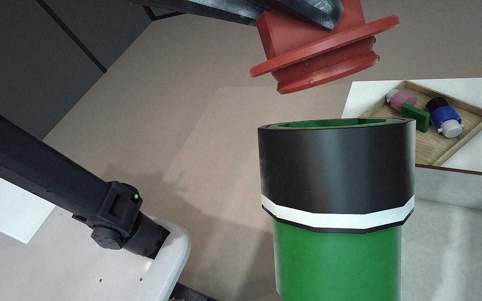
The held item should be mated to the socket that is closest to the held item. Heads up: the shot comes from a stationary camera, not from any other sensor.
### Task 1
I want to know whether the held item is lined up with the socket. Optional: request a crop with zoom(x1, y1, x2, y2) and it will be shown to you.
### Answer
zoom(240, 0, 440, 200)
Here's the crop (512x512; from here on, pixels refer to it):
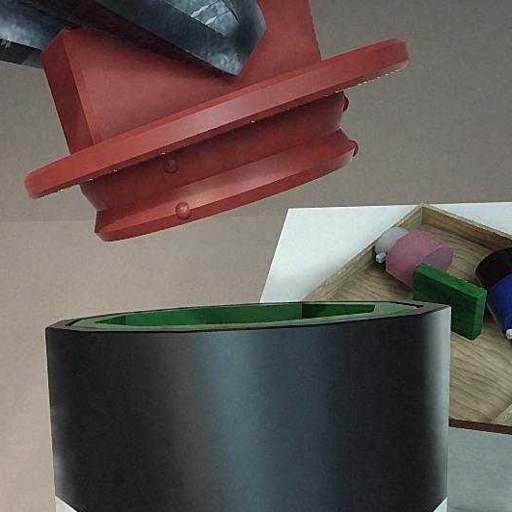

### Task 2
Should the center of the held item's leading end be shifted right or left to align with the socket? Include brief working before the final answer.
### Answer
Leading end at (219, 201), socket at (231, 313)
Gap along the axis ≈ 18.3 mm
Pushed straight in, it lands at (222, 314)
Its miss has a component of 9.3 px left
Scale that way ≈ 6.33 px/mm
Offset = 9.3 / 6.33 = 1.5 mm
Answer: Right

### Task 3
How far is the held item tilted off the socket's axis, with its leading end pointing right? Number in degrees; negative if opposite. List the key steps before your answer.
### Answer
Leading end at (219, 201)
20 mm back along its center line: (186, 75)
If it were straight, that would be at (216, 71)
The difference has a component of 29.8 px left
At about 6.71 px/mm, that's 29.8 / 6.71 = 4.4 mm
Its back end leans asin(4.4 / 20) = 13° that way, so its leading end points right
Answer: 13

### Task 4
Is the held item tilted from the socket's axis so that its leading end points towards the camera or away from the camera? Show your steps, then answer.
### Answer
If it were straight, the held item would be seen about 95° from end-on
It's seen about 86° from end-on
Its back end leans 95 - 86 = 9° towards the camera, so its leading end points away from the camera
Answer: Away

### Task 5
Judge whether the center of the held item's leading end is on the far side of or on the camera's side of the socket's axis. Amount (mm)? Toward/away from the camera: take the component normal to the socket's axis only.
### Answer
Unclear from this view: somewhere between 11.0 mm to the camera's side and 1.0 mm to the far side. I'd look again from closer, or from another side.

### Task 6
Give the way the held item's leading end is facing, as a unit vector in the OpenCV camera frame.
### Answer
[0.33, 0.92, 0.22]

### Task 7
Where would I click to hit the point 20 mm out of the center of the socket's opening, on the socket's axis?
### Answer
(228, 190)

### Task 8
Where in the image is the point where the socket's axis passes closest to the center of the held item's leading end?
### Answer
(228, 201)
